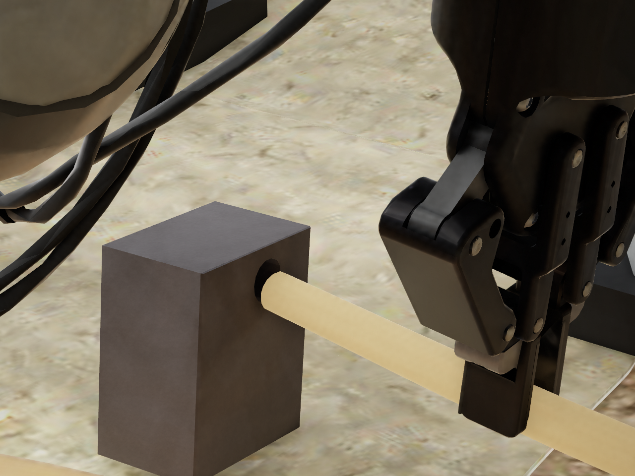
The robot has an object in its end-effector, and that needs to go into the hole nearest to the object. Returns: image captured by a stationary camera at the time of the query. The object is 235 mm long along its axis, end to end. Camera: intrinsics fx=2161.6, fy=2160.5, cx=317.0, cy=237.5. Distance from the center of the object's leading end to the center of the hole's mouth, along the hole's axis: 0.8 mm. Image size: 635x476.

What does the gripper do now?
Tilt the object's tail end 6.8° up in the image, pivoting on its leading end. Shift the object 2.5 mm up in the image and 2.7 mm toward the camera. Then push it straight in.

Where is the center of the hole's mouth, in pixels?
(267, 280)

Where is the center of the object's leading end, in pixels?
(271, 289)

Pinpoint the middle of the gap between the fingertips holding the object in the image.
(508, 409)

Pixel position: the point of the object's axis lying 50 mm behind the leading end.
(392, 342)

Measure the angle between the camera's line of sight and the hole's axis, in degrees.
58.6°

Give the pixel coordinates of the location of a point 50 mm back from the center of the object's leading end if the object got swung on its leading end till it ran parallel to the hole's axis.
(397, 324)

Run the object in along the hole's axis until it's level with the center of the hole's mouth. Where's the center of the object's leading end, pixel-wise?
(269, 288)
